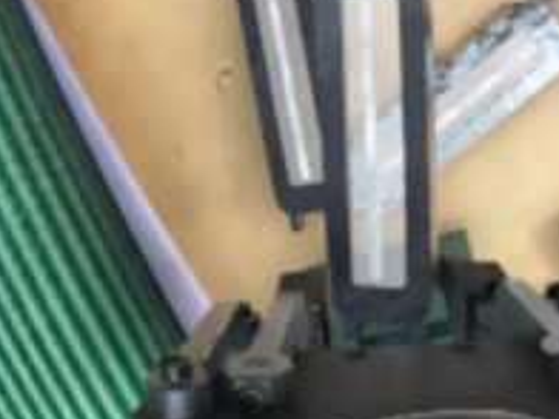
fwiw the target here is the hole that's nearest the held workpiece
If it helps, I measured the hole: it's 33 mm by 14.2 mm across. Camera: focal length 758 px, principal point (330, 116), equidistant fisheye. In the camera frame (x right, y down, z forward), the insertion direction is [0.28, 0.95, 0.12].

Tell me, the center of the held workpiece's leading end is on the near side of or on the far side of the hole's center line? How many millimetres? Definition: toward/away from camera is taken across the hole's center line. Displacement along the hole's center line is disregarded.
Unclear from this view: probably between 12.0 mm to the near side and 2.0 mm to the near side. I'd look again from closer, or from another side.
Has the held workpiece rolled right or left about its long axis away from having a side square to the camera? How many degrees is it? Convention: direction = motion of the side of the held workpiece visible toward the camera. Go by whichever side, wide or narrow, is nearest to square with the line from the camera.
14.8 deg left
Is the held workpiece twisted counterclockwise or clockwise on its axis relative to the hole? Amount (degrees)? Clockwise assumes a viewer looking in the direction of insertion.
11.3 deg clockwise
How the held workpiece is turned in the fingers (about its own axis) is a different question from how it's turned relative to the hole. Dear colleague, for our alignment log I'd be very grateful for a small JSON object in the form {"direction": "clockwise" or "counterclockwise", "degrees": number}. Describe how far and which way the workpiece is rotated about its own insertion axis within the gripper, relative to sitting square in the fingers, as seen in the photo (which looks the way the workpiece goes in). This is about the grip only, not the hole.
{"direction": "clockwise", "degrees": 17.6}
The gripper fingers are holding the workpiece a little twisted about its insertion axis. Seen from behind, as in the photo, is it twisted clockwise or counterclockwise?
Clockwise
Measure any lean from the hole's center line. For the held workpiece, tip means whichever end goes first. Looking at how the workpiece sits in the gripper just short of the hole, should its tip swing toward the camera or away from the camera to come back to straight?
Its tip should swing 2.1° toward the camera.
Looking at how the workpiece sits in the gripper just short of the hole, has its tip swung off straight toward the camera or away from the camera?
Its tip has swung 2.1° away from the camera.
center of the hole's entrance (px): (404, 337)
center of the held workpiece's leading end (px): (385, 336)
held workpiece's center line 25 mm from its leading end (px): (383, 261)
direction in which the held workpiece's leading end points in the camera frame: [0.05, 0.99, 0.15]
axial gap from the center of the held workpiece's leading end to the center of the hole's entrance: 3.9 mm
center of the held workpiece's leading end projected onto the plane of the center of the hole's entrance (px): (388, 347)
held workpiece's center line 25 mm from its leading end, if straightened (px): (364, 264)
